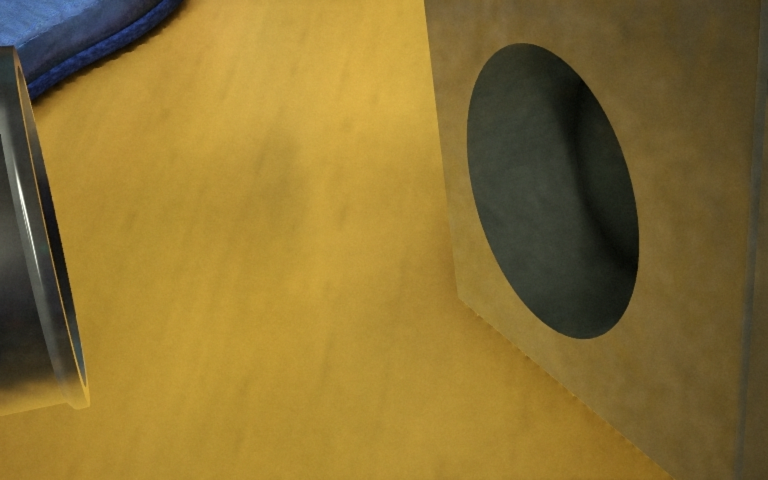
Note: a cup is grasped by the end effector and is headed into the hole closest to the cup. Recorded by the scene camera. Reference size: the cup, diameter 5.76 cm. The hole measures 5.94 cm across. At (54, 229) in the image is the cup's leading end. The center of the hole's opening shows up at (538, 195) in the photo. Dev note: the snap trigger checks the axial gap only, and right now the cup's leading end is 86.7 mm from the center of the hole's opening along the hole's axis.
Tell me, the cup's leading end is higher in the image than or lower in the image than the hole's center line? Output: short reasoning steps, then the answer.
Leading end at (54, 229), hole at (538, 195)
Gap along the axis ≈ 86.7 mm
Pushed straight in, it lands at (519, 113)
Its miss has a component of 83.7 px toward the top of the picture
Scale that way ≈ 5.08 px/mm
Offset = 83.7 / 5.08 = 16.5 mm
Answer: Higher
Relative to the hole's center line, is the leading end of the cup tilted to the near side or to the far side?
Far side
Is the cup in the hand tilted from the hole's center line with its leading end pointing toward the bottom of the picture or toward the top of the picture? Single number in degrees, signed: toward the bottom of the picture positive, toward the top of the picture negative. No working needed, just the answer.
4
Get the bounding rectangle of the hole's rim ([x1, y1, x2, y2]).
[466, 42, 639, 338]
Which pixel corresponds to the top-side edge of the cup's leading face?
(18, 52)
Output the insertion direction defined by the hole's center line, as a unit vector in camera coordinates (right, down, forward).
[0.92, -0.27, 0.29]
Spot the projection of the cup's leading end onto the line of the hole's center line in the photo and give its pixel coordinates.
(84, 326)
